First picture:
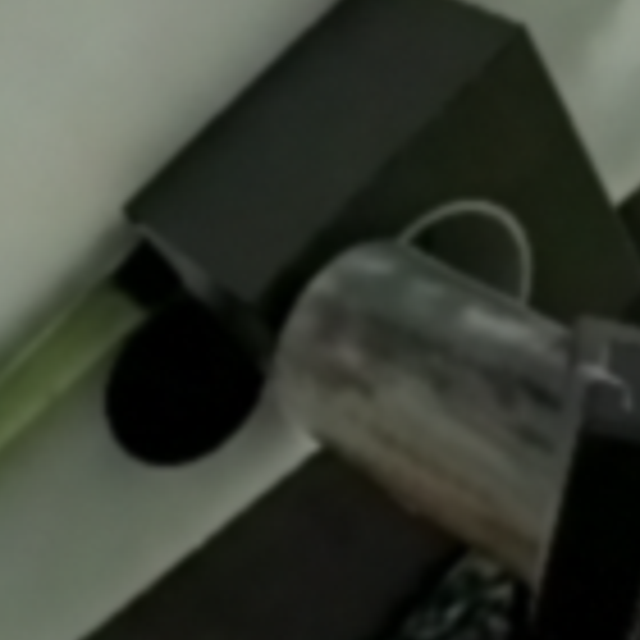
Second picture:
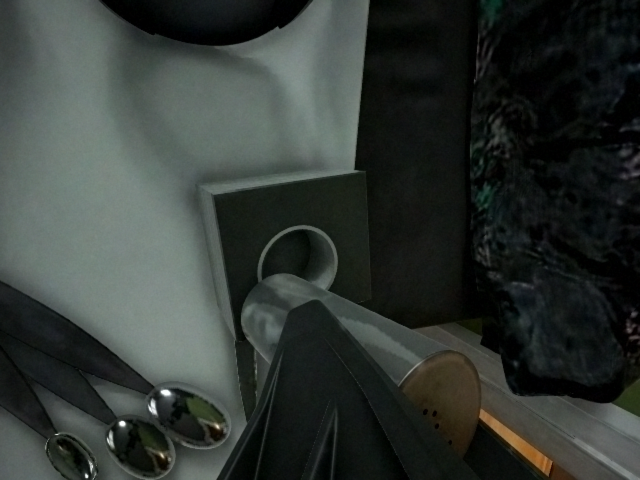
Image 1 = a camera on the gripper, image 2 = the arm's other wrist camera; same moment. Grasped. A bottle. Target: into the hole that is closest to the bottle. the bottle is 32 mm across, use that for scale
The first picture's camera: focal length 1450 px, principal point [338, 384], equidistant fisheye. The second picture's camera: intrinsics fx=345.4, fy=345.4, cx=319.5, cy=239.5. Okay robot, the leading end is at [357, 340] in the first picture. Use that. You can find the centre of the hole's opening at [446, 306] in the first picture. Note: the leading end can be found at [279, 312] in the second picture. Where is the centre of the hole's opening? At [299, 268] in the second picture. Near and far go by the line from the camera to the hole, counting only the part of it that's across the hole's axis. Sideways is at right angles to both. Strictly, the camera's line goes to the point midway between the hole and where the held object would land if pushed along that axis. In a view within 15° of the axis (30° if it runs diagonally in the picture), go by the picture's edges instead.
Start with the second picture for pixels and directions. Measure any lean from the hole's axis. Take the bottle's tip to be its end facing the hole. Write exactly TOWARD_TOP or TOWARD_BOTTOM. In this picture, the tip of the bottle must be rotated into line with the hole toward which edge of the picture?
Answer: TOWARD_TOP
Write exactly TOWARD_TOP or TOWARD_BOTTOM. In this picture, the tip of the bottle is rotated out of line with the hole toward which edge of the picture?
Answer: TOWARD_BOTTOM
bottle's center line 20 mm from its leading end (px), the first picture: [451, 396]
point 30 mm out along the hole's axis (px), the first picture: [574, 390]
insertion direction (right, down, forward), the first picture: [-0.57, -0.44, 0.69]
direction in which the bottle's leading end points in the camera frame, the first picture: [-0.66, -0.42, 0.63]
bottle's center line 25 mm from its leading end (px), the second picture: [309, 334]
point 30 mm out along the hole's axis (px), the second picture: [335, 293]
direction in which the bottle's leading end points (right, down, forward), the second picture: [-0.51, -0.12, 0.85]
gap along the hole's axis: 2.6 mm
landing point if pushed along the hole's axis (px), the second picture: [277, 309]
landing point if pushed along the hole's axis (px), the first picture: [347, 332]
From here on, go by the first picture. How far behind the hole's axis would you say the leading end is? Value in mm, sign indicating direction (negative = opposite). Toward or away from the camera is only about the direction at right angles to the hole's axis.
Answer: -15.2
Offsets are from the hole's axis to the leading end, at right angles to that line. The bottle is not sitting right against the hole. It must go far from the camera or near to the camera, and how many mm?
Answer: Far from the camera, by 15.2 mm.
